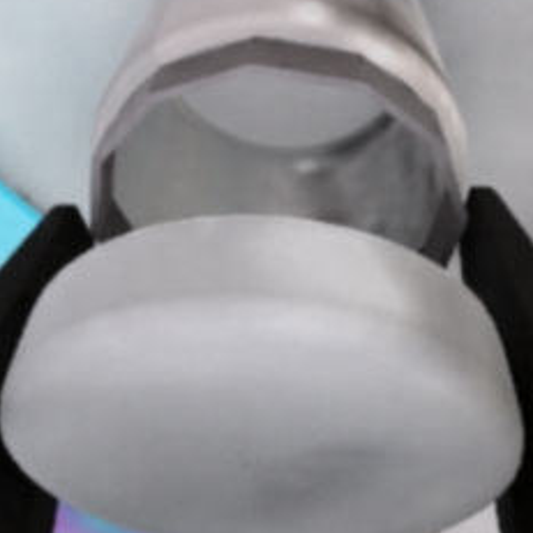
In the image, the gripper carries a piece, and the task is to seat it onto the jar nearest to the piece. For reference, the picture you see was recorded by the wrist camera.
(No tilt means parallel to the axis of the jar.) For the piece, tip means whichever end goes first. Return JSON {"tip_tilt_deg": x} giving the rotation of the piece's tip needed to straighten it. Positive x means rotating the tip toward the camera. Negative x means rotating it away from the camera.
{"tip_tilt_deg": -4}
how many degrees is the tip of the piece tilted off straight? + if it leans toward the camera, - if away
+4°
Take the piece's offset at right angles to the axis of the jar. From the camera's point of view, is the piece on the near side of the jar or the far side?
The far side.
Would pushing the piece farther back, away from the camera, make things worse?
Yes
